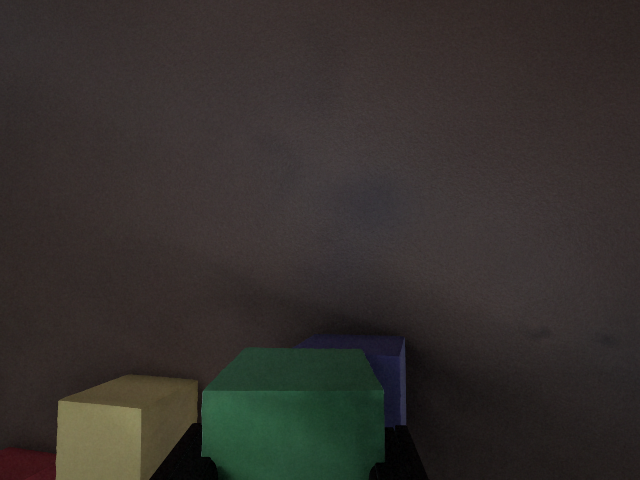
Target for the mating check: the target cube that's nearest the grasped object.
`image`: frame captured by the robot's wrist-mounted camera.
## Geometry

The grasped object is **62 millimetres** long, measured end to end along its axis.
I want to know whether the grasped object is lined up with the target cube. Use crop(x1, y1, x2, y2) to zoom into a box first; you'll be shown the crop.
crop(180, 180, 480, 480)
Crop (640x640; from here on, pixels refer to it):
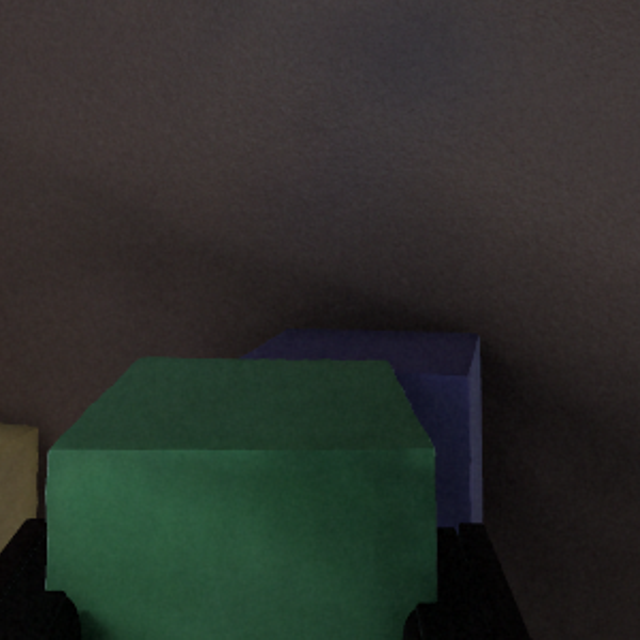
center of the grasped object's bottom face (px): [263, 488]
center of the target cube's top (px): [343, 498]
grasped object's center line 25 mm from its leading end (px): [256, 539]
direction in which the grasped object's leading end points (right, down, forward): [0.01, 0.04, 1.00]
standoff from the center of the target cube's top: 13.5 mm
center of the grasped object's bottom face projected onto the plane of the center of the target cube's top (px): [279, 469]

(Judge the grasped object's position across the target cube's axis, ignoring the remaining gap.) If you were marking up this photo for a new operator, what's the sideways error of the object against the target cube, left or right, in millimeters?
Left, 15.7 mm

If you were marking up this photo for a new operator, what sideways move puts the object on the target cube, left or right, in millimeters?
Right, 15.7 mm

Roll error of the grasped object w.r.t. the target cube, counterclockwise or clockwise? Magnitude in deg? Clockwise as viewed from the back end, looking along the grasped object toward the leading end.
0.2° clockwise

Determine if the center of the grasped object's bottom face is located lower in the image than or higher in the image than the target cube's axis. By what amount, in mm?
5.5 mm higher

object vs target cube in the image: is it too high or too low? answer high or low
high

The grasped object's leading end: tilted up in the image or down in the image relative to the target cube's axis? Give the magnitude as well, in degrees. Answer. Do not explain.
2.1° up

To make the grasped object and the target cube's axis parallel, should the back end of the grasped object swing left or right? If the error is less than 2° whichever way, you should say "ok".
left

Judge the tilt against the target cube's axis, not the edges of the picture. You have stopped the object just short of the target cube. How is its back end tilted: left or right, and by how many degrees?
Right, 13.3°
